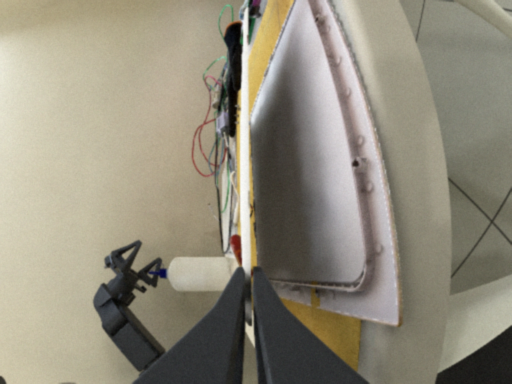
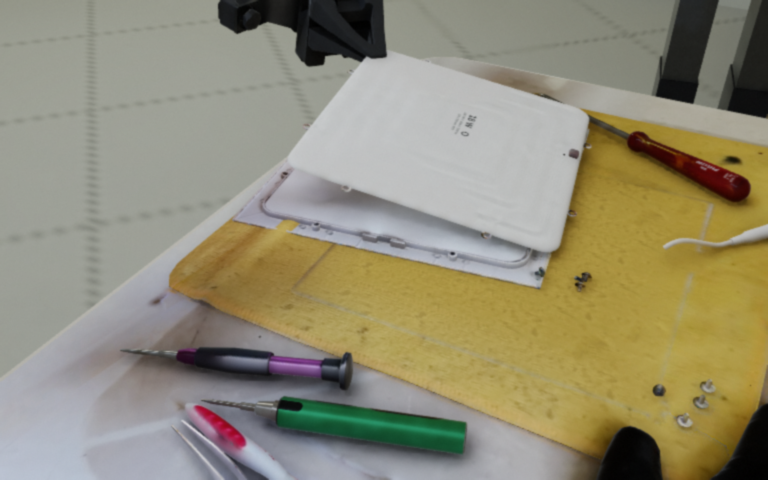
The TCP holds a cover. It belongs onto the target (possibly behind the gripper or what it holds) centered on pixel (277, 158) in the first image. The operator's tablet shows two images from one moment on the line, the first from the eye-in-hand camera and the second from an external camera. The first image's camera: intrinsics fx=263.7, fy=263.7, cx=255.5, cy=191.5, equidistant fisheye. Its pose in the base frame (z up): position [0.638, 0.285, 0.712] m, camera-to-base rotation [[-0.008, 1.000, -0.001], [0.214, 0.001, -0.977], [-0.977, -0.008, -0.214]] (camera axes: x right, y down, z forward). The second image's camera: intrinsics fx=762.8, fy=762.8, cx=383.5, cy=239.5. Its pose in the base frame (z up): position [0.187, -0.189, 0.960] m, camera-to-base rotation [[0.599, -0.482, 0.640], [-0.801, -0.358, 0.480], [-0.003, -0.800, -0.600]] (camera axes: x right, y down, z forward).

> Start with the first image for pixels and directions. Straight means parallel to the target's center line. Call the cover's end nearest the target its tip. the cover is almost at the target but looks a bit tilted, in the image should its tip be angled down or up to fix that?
its tip should be angled down.

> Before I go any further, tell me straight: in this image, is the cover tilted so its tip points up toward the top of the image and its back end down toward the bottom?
Yes

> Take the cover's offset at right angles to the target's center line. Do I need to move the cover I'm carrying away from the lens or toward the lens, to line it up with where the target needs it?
I need to move it toward the lens.

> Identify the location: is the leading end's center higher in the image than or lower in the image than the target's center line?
lower

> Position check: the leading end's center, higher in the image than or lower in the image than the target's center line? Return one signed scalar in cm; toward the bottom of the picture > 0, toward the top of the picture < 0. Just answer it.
1.82

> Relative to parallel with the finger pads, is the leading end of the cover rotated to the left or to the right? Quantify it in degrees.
89 deg right

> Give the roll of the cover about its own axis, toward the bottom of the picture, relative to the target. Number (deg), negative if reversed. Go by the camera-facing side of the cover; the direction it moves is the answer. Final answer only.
-1

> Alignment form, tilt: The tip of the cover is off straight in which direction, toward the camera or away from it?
The tip is off straight by 10° toward the camera.

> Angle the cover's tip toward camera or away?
away
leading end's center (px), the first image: [248, 180]
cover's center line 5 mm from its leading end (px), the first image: [242, 180]
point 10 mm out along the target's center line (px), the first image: [264, 157]
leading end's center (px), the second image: [452, 137]
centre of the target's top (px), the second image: [428, 166]
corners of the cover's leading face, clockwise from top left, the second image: [370, 42], [600, 113], [564, 266], [270, 166]
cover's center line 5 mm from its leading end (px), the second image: [453, 132]
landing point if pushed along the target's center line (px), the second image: [450, 161]
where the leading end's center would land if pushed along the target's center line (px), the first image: [273, 180]

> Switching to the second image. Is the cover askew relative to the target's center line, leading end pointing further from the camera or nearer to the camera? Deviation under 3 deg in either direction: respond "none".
further

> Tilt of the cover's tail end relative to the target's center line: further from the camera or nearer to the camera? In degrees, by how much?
5 deg nearer
